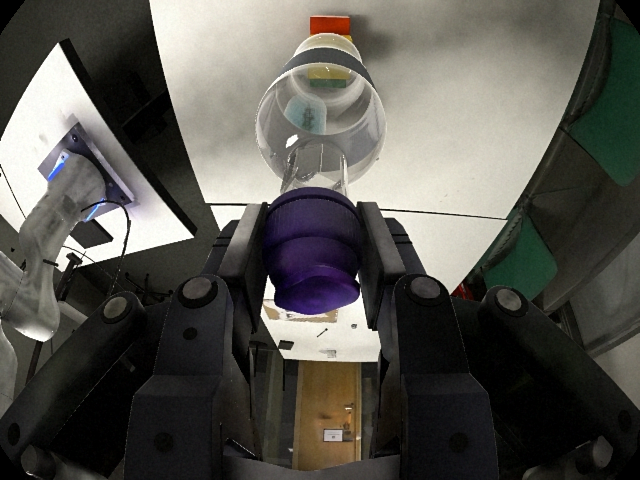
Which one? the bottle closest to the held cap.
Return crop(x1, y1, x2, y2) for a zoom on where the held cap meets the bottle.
crop(170, 90, 420, 340)
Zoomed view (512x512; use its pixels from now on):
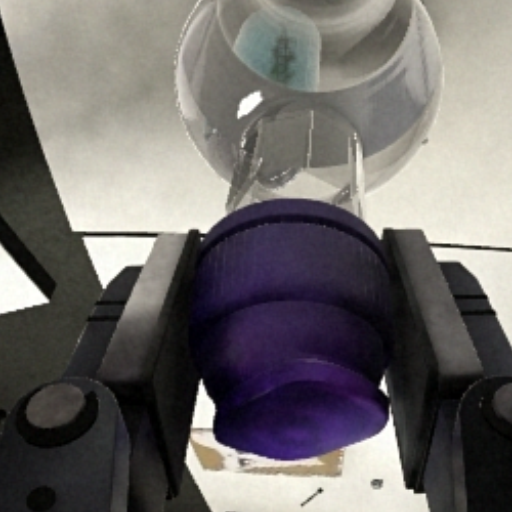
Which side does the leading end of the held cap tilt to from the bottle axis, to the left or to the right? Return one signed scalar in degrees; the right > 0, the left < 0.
-4
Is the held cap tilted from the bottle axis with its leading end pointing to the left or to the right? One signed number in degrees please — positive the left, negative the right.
4
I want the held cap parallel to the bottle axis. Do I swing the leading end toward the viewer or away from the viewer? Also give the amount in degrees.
toward, 1°
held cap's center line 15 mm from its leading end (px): (292, 347)
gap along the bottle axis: 15 mm
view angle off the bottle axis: 43°
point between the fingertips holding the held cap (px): (291, 280)
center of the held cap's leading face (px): (291, 272)
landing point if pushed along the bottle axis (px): (296, 212)
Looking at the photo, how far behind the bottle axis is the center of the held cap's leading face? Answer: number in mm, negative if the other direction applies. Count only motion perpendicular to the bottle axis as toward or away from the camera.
-3
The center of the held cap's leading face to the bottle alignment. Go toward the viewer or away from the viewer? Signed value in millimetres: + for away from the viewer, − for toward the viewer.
3
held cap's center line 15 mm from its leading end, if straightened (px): (285, 348)
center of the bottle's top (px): (296, 223)
